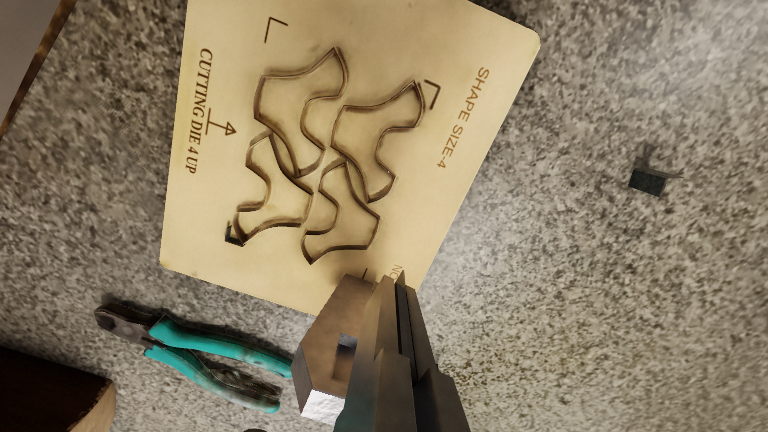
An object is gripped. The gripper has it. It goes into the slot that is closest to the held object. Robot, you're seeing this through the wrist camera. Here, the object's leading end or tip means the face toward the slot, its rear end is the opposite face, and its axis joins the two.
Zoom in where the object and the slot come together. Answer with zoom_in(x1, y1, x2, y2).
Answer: zoom_in(270, 262, 440, 432)
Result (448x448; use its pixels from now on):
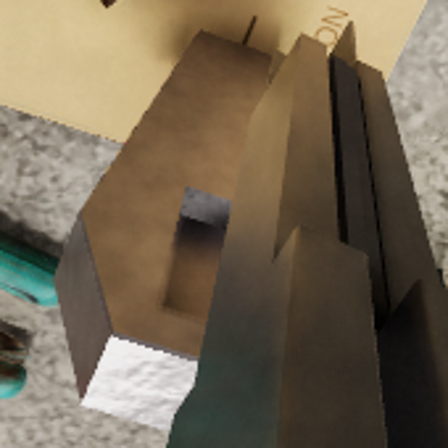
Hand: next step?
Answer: Tilt the object's rear end 5° left and 12° toward the camera, pivoting on its leading end. Turn it 6° counterclockwise, as seen from its rear end. Move the object 2.6 mm left. Then slide it straight in.
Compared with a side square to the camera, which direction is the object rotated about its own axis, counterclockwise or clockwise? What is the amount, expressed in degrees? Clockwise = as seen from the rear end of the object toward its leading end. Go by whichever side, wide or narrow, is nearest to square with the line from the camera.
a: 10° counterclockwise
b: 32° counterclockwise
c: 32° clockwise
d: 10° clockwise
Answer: a
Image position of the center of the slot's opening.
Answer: (202, 250)
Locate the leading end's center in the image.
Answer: (293, 95)
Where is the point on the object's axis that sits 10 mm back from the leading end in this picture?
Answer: (324, 43)
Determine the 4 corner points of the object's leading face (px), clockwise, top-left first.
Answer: (272, 52), (320, 78), (317, 148), (260, 117)
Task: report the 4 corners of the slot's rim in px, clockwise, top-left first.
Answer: (186, 185), (240, 203), (223, 327), (157, 307)
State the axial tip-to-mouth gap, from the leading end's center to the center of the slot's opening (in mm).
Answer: 37.1 mm
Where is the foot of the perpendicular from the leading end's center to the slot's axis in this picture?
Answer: (278, 87)
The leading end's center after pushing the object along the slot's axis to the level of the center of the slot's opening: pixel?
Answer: (215, 259)
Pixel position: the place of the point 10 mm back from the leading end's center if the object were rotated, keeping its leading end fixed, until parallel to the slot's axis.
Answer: (316, 45)
